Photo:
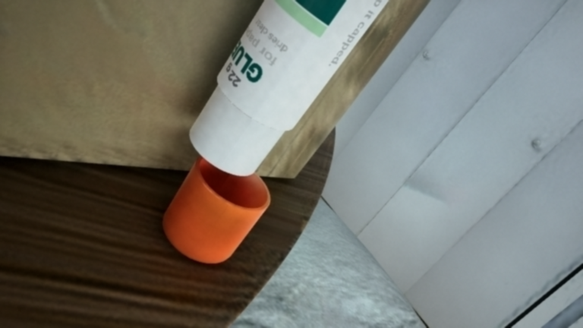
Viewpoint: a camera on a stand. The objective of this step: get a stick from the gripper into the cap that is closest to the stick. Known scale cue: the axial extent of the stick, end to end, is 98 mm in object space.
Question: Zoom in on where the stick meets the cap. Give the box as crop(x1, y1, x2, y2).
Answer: crop(150, 0, 460, 310)
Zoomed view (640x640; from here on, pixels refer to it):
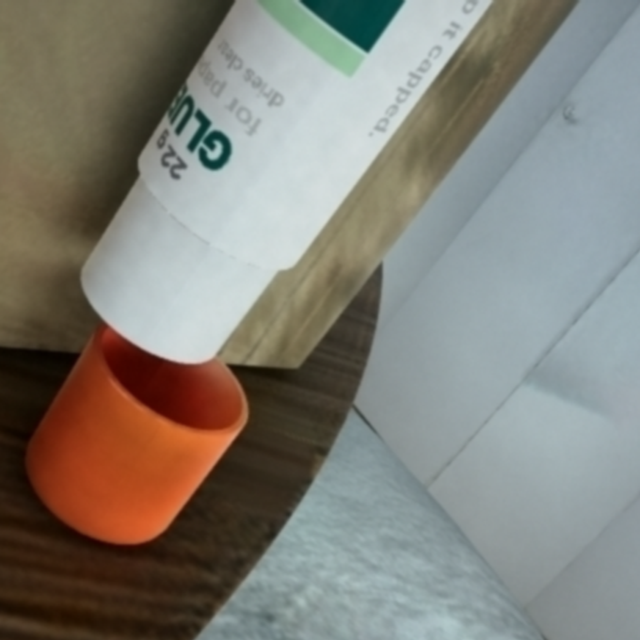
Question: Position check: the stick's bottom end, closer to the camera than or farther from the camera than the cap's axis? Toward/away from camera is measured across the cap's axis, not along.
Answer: Farther
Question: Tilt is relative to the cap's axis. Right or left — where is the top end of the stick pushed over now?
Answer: It is pushed over to the right.
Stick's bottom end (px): [152, 308]
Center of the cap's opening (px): [174, 373]
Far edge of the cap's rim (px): [193, 340]
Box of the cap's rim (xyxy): [101, 319, 242, 429]
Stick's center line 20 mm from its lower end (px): [223, 204]
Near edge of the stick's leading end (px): [128, 340]
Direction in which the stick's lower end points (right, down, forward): [-0.56, 0.72, 0.42]
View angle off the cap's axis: 60°
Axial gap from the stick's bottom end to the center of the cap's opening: 6 mm
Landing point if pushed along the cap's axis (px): [132, 338]
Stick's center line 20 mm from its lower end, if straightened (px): [220, 201]
